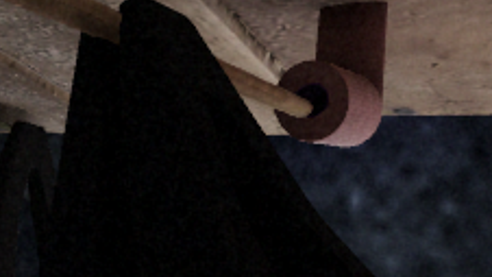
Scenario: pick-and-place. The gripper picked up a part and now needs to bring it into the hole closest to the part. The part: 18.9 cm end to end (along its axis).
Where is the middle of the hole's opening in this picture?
(310, 100)
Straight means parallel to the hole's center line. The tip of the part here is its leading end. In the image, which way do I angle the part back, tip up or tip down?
Tip up
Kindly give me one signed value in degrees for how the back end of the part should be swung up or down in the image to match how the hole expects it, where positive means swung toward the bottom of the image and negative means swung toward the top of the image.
+4.2°
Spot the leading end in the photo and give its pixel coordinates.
(302, 108)
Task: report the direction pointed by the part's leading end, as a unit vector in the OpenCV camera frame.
[0.43, 0.22, 0.87]
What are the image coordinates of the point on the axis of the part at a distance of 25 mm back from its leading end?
(252, 87)
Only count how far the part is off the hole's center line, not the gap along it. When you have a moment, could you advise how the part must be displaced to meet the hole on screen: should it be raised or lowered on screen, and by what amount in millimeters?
Raised, 2.0 mm
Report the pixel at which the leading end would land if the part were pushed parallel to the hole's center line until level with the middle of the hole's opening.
(304, 109)
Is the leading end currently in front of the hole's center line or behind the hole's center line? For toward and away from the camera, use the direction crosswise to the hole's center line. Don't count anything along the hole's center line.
Behind
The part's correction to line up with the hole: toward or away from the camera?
Toward
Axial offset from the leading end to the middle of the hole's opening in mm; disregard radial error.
1.0 mm
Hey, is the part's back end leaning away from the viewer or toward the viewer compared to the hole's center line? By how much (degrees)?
1.2 degrees toward
